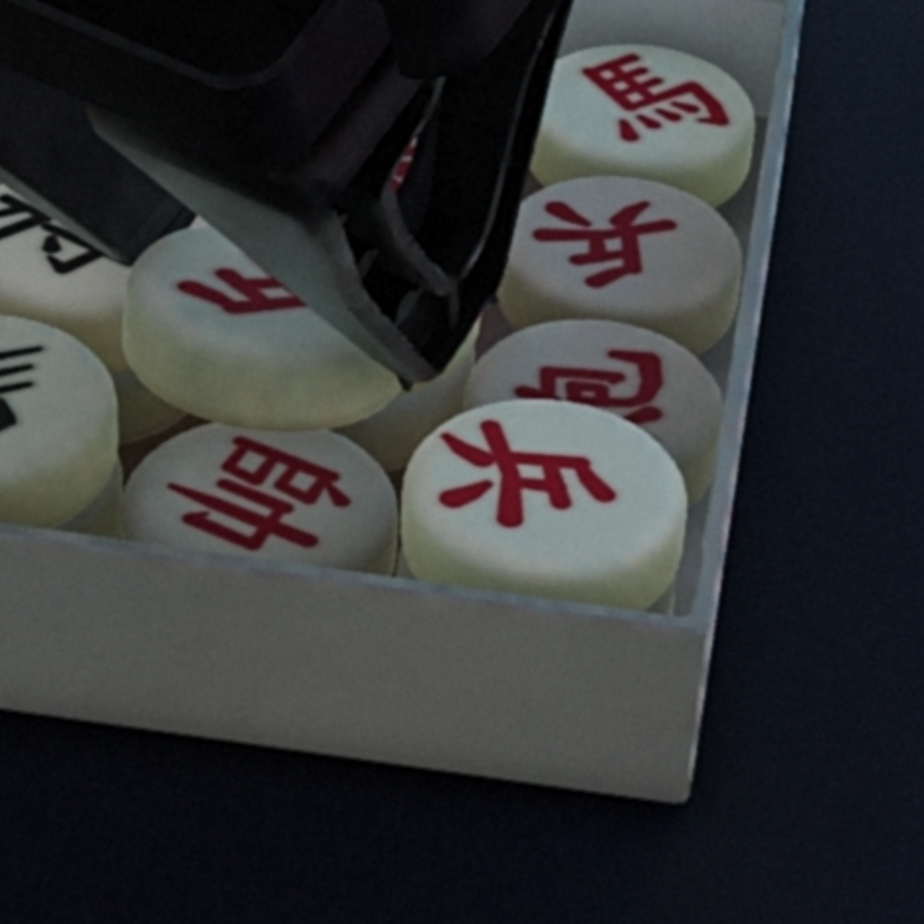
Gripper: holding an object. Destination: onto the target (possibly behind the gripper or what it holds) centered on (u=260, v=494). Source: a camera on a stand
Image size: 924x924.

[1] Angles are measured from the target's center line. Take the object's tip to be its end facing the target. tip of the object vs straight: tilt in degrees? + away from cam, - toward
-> -7°

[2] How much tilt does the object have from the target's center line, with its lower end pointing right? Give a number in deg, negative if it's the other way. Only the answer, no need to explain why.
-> -5

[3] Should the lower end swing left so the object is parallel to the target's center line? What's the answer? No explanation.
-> no
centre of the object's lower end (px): (264, 366)
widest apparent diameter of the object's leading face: 284 px
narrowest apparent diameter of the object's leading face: 141 px
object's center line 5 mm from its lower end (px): (270, 319)
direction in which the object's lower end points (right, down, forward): [-0.17, 0.85, 0.50]
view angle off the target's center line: 50°
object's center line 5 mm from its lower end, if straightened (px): (265, 322)
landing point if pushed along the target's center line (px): (263, 494)
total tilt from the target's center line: 9°
